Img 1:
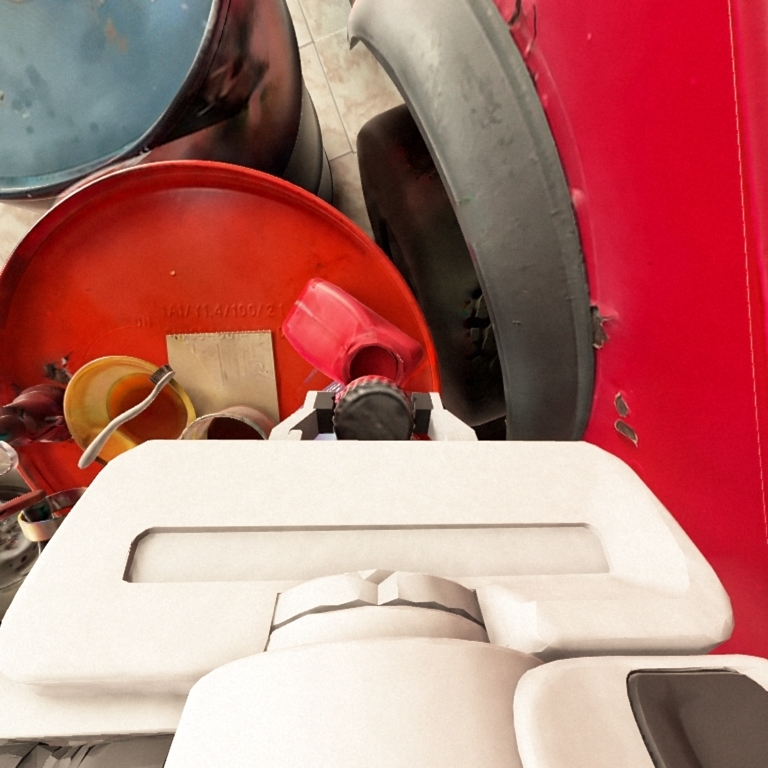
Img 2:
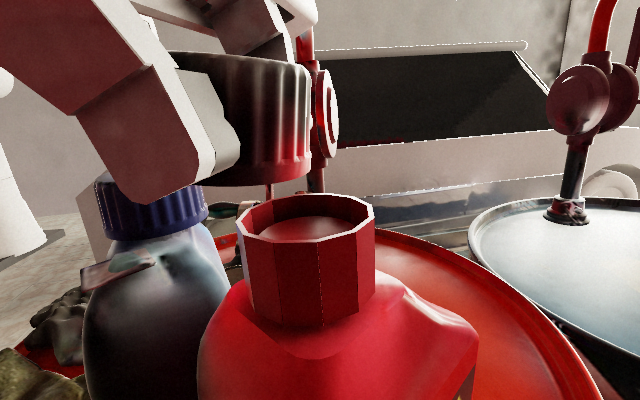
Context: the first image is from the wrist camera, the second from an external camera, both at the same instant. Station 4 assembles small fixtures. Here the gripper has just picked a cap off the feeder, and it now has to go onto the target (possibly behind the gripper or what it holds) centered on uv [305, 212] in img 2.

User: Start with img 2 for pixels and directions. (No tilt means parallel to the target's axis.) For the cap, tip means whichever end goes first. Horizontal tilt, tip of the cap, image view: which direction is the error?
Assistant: Left
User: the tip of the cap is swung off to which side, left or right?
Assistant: left
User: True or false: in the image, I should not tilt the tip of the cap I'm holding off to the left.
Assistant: True
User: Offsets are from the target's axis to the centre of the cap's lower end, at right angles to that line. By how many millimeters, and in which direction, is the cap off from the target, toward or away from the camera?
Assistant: 8 mm away from the camera
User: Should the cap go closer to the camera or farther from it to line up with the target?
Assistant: Closer
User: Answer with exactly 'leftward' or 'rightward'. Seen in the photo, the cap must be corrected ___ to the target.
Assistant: rightward
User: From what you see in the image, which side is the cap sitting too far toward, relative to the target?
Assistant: The left
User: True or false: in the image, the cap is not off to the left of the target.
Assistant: False
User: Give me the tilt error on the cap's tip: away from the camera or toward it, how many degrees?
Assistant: Away from the camera, 3°
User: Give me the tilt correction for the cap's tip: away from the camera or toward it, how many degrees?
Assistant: Toward the camera, 3°
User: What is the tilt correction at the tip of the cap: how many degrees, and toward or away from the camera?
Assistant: 3° toward the camera
